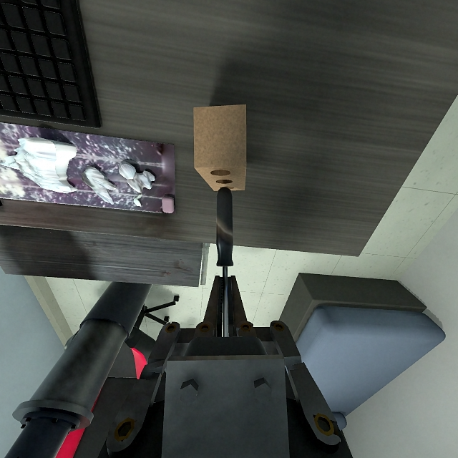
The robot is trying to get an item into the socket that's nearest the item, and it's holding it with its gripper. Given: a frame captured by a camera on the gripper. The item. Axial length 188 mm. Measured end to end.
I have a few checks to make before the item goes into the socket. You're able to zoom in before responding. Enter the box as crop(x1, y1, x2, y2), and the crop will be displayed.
crop(160, 160, 260, 260)
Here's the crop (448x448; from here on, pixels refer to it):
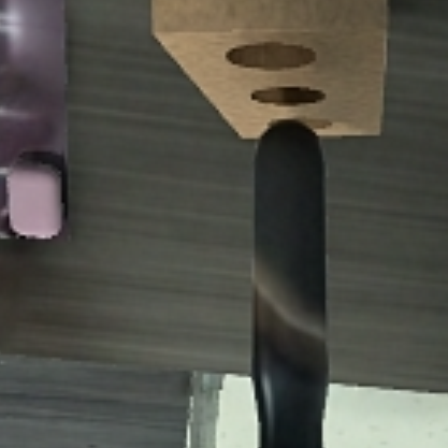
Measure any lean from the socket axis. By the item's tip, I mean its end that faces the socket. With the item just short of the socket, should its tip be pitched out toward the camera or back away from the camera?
Out toward the camera
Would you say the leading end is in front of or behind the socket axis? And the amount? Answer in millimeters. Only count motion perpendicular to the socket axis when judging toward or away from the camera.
Unclear from this view: probably between 12.0 mm in front and 3.0 mm behind. I'd look again from closer, or from another side.
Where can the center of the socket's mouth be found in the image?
(288, 96)
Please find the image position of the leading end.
(288, 124)
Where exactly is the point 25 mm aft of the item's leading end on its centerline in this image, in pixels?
(289, 217)
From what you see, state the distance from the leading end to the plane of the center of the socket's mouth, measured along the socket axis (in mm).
8.5 mm
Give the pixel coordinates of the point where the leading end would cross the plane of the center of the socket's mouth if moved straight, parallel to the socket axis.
(288, 90)
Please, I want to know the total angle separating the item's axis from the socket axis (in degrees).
15°
